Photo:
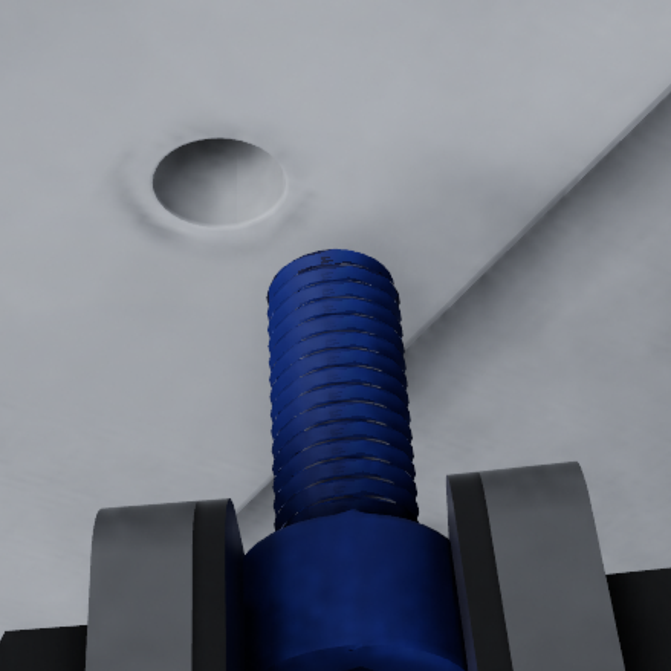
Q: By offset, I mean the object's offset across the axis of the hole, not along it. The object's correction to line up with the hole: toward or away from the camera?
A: Away

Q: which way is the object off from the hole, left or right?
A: right
